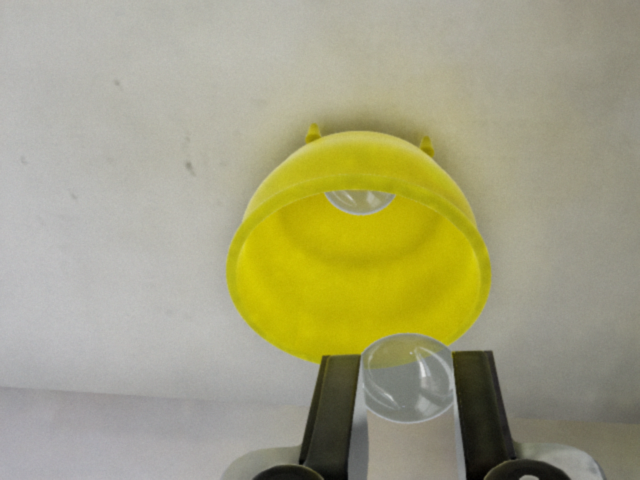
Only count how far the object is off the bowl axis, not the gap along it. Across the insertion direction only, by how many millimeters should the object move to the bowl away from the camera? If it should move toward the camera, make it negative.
+7 mm
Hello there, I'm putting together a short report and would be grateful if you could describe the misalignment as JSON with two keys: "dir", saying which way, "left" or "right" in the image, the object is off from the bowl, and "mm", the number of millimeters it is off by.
{"dir": "right", "mm": 10}
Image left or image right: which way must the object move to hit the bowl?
Image left
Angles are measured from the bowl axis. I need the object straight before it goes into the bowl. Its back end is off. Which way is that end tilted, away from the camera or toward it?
Toward the camera.
